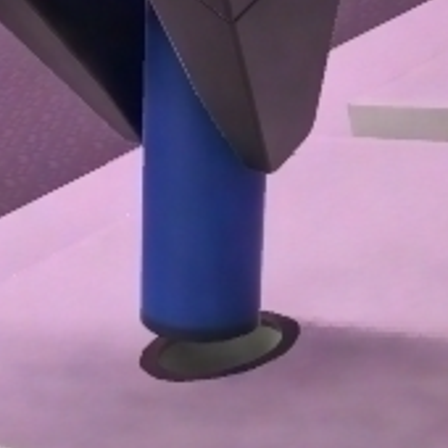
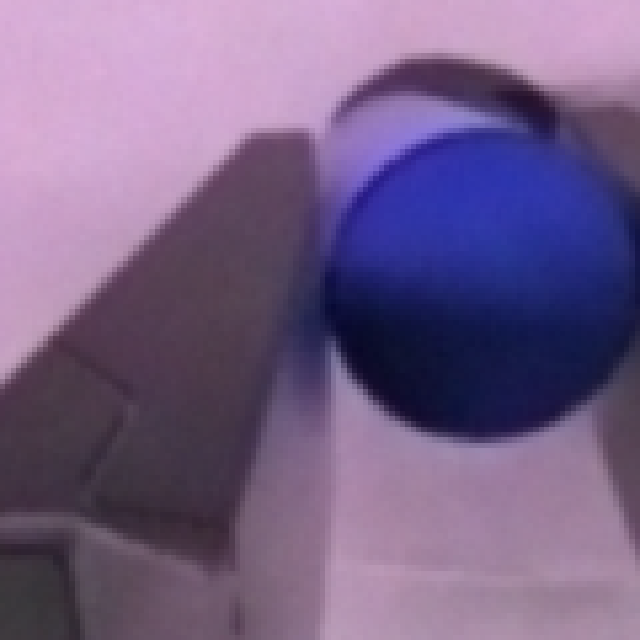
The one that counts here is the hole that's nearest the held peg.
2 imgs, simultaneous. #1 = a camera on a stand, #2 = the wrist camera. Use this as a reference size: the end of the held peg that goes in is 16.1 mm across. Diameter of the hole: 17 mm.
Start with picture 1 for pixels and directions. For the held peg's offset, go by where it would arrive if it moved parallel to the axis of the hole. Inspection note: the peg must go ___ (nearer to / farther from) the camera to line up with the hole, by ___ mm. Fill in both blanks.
Nearer to, 3 mm
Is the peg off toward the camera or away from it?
away
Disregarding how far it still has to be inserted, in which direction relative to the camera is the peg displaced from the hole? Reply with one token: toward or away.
away
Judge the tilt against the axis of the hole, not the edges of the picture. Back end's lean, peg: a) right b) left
a
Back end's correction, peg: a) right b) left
b
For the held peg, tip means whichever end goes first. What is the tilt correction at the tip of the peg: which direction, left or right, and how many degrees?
Right, 13°
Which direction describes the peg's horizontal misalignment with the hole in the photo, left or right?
Left
